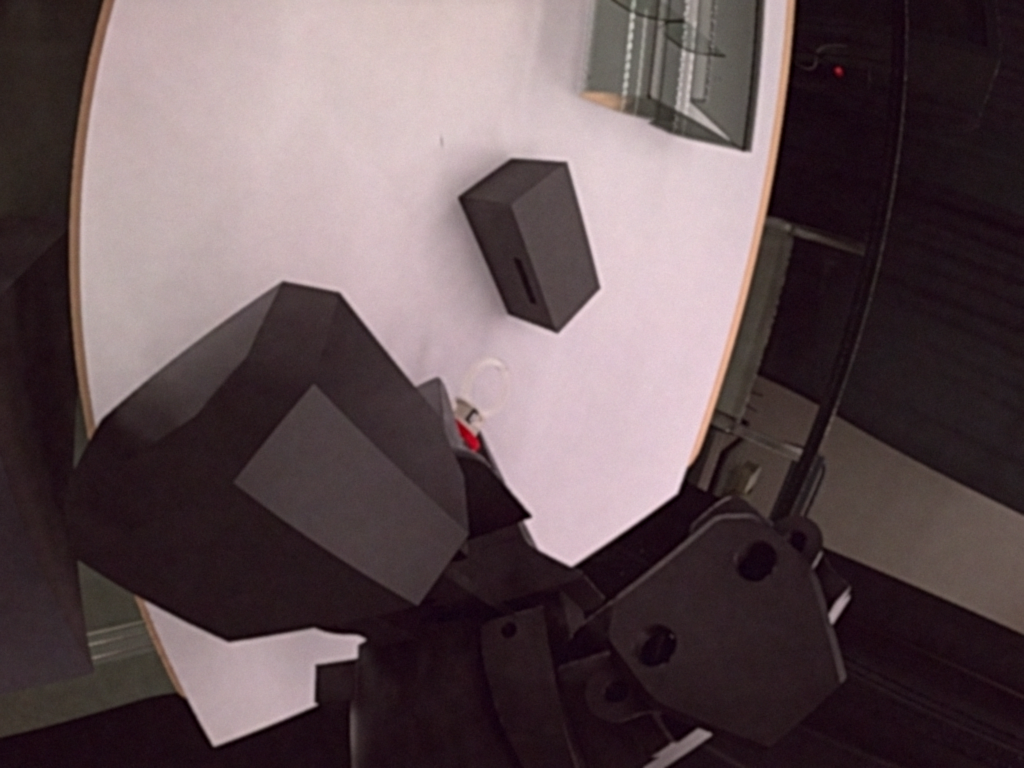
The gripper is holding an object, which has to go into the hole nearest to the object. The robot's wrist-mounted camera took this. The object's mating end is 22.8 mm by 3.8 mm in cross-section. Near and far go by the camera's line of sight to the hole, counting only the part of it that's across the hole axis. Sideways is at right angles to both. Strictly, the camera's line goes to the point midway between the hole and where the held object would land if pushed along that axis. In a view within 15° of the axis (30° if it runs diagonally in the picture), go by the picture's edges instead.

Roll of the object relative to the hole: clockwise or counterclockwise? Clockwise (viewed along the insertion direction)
counterclockwise
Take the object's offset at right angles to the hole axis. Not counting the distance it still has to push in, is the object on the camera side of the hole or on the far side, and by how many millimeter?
On the far side, 2.5 mm.
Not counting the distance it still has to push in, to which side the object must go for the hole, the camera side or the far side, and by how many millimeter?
To the camera side, 2.5 mm.
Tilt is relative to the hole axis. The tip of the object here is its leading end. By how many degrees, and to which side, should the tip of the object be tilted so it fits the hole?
5° to the right
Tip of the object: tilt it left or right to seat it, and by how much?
Right by 5°
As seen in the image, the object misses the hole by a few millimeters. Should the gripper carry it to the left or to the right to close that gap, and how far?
To the left, 16.9 mm
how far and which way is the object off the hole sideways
16.9 mm right
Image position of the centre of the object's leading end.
(505, 365)
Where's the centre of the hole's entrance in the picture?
(525, 281)
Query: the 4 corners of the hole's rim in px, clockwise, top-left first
(512, 256), (520, 259), (537, 305), (529, 302)
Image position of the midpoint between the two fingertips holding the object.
(444, 408)
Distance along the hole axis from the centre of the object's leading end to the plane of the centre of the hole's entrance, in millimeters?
29.4 mm
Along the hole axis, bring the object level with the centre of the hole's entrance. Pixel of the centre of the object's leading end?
(553, 314)
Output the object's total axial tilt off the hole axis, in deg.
5 degrees
